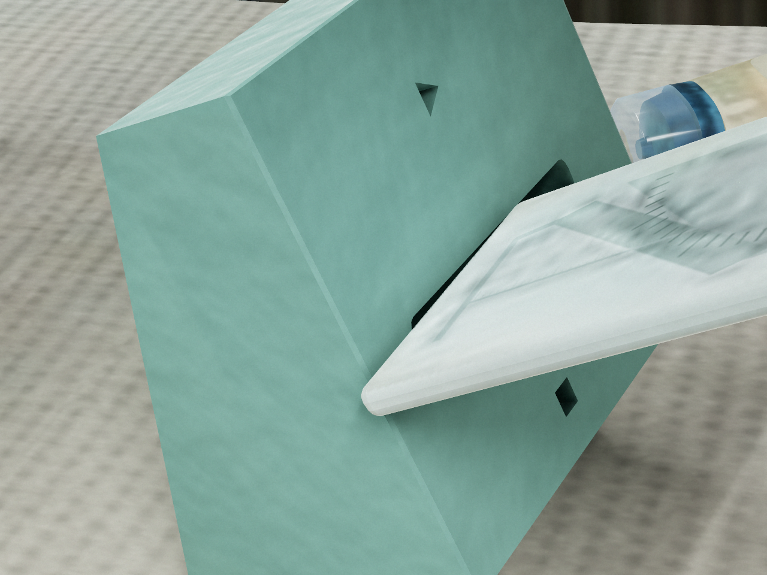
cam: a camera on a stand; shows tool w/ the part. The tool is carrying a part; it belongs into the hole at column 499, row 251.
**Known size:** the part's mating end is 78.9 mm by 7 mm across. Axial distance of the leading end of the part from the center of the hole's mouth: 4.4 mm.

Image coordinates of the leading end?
(447, 303)
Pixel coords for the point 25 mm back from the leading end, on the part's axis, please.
(535, 277)
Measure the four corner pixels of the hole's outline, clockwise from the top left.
(562, 155), (577, 190), (426, 362), (407, 323)
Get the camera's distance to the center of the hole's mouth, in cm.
37.8 cm
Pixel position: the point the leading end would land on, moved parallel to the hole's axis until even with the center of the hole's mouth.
(432, 306)
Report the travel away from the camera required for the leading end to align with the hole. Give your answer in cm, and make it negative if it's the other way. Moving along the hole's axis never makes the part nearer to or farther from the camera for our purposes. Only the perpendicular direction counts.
2.98
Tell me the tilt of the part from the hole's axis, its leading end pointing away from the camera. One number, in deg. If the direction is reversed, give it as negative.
3.1
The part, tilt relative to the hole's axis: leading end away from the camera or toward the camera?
away
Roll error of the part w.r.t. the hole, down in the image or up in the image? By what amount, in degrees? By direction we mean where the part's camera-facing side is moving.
down, 2.4°
